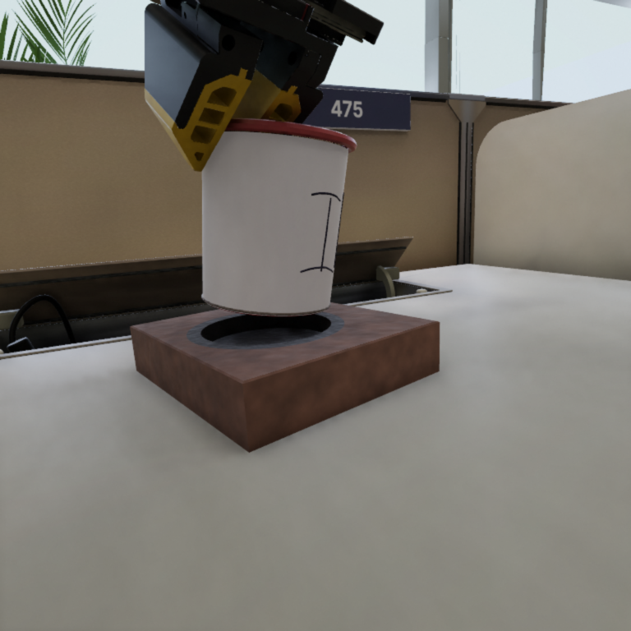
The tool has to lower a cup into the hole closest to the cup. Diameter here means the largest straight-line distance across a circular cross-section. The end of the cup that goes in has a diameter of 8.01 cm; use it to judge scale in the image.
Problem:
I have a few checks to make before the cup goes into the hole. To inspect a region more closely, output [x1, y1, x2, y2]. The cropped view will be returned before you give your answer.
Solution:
[120, 80, 410, 370]
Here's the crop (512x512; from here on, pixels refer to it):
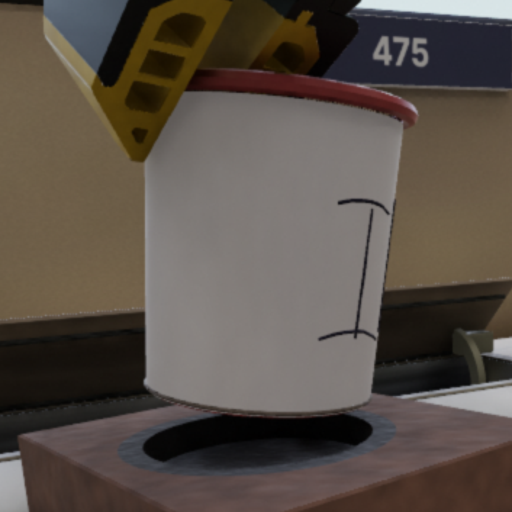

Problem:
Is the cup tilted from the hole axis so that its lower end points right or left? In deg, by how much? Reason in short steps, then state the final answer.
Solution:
Lower end at (259, 392)
50 mm back along its center line: (268, 248)
If it were straight, that would be at (248, 248)
The difference has a component of 19.5 px right
At about 2.95 px/mm, that's 19.5 / 2.95 = 6.6 mm
Its top leans asin(6.6 / 50) = 8° that way, so its lower end points left
So: left, 8°

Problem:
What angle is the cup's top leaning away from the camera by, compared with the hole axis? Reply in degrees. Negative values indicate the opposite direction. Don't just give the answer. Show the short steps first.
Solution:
If it were straight, the cup would be seen about 79° from end-on
It's seen about 78° from end-on
Its top leans 79 - 78 = 1° toward the camera, so its lower end points away from the camera
So: -1

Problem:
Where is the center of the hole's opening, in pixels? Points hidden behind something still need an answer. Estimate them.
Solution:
(259, 434)

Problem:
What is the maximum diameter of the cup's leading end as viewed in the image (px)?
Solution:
227 px

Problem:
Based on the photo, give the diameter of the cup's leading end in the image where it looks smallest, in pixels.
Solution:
49 px

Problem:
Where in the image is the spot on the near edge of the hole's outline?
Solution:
(261, 466)

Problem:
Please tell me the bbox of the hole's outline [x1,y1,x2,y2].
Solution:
[143, 409, 372, 468]

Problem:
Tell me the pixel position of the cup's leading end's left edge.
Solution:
(144, 385)

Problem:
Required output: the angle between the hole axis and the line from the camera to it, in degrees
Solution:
76°

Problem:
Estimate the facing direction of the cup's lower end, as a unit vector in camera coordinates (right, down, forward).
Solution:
[-0.08, 0.97, 0.24]

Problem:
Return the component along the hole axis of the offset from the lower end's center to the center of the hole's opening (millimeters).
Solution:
14.8 mm

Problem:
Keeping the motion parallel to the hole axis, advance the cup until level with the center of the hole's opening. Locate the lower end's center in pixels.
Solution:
(263, 432)
